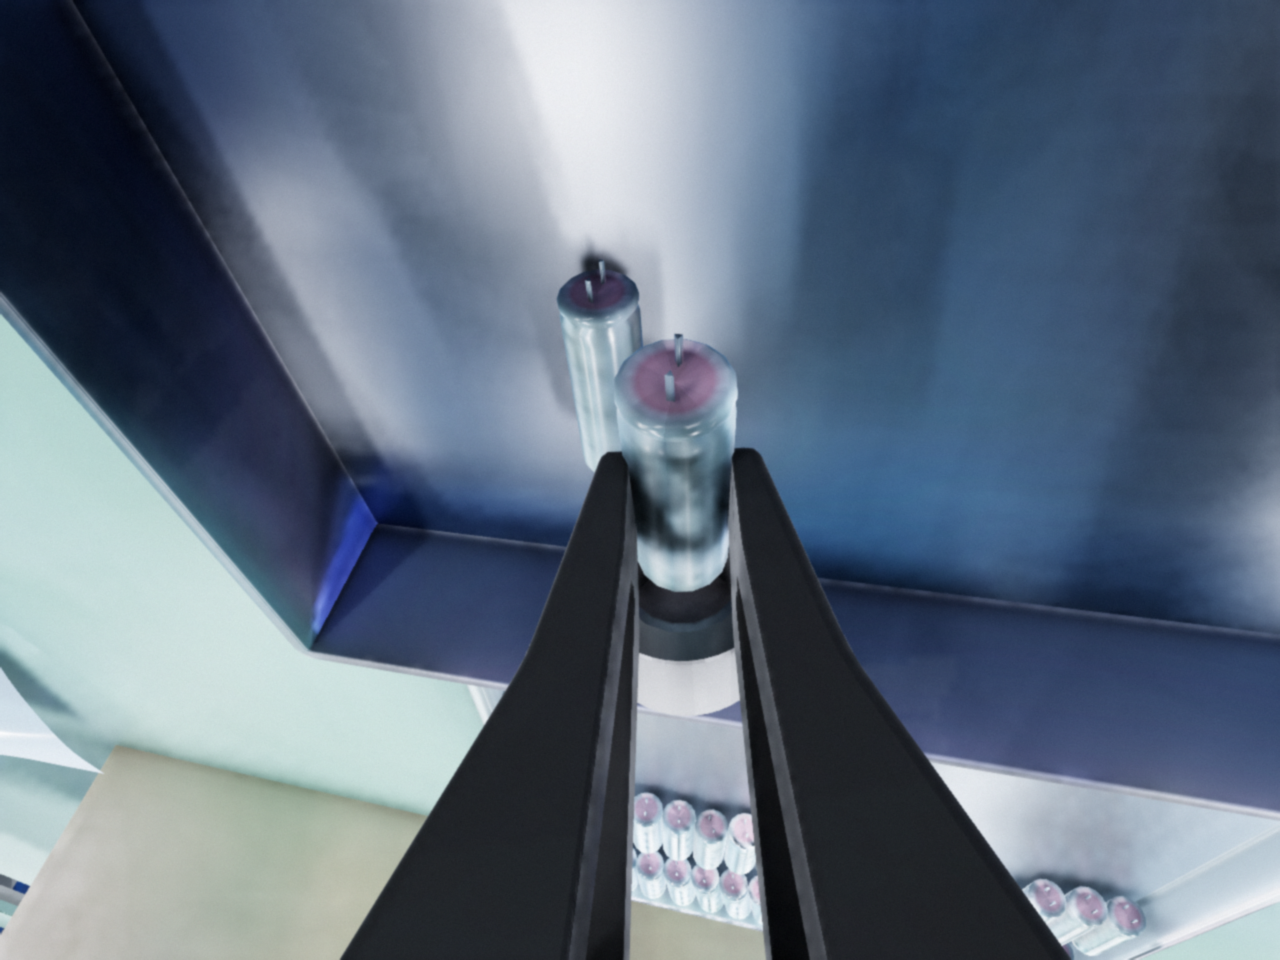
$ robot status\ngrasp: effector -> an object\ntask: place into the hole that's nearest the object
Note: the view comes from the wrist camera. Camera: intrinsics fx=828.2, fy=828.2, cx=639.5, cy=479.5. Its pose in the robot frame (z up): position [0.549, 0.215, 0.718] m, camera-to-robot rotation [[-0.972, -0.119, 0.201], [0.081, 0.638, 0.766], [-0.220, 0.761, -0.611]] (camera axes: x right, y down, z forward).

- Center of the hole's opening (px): (682, 574)
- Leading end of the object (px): (682, 553)
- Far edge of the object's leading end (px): (679, 513)
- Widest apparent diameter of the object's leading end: 91 px
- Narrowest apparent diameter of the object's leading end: 80 px
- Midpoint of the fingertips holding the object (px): (680, 475)
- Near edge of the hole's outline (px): (685, 623)
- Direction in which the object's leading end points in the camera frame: [0.06, 0.54, 0.84]
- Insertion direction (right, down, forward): [0.08, 0.64, 0.77]
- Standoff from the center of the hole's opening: 2.6 mm
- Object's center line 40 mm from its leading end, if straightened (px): (667, 349)
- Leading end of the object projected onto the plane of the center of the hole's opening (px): (683, 562)
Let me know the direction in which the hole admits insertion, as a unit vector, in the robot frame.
[0.00, 1.00, 0.00]
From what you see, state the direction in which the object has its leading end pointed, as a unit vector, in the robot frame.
[0.04, 0.99, -0.12]
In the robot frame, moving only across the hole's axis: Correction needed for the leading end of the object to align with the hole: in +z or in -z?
+z
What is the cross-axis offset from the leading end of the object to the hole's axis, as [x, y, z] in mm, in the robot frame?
[-0.3, 0.0, 2.1]
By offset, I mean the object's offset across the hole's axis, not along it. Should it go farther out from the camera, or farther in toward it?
Farther in toward the camera, 2.1 mm.
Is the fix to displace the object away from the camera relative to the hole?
No
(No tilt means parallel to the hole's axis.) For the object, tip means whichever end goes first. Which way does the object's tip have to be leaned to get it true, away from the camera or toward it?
Toward
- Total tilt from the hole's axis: 7.4 deg
